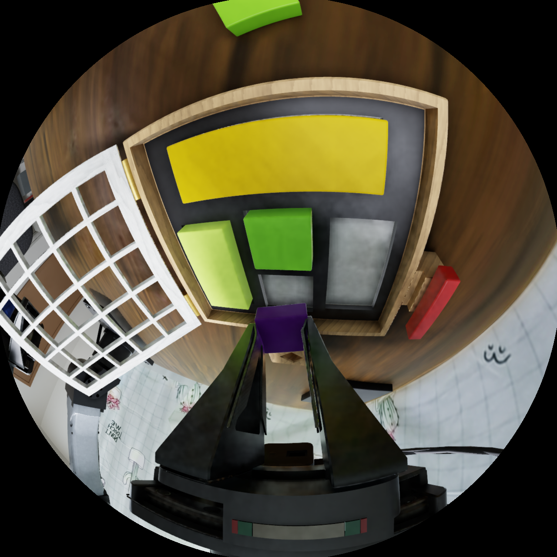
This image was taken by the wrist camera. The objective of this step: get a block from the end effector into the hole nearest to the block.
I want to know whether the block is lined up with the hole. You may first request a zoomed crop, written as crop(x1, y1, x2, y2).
crop(240, 260, 350, 370)
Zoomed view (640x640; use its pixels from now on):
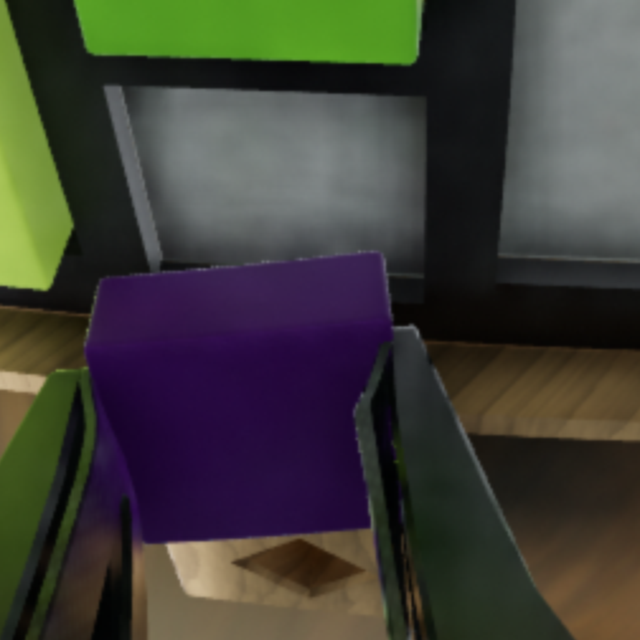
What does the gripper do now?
Tilt the block's tail end 6 degrees left and 16 degrees away from the camera, pivoting on its leading end. Turn it 4 degrees clockwise, as seen from its tail end. Move the block 1.8 mm left and 12.6 mm towards the camera. Then slide it straight in.
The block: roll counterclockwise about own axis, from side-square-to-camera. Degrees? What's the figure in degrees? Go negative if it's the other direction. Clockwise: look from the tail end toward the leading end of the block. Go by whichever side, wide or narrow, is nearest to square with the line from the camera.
9
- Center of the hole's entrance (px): (274,202)
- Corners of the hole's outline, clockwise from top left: (101,84), (427,95), (425,304), (153,285)
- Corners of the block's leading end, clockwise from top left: (97,274), (383,246), (401,450), (151,471)
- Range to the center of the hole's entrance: 11.2 cm
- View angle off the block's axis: 41 degrees
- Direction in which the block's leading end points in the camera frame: [0.05, -0.47, 0.88]
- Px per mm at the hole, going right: 10.2
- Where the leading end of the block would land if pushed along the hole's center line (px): (275,282)
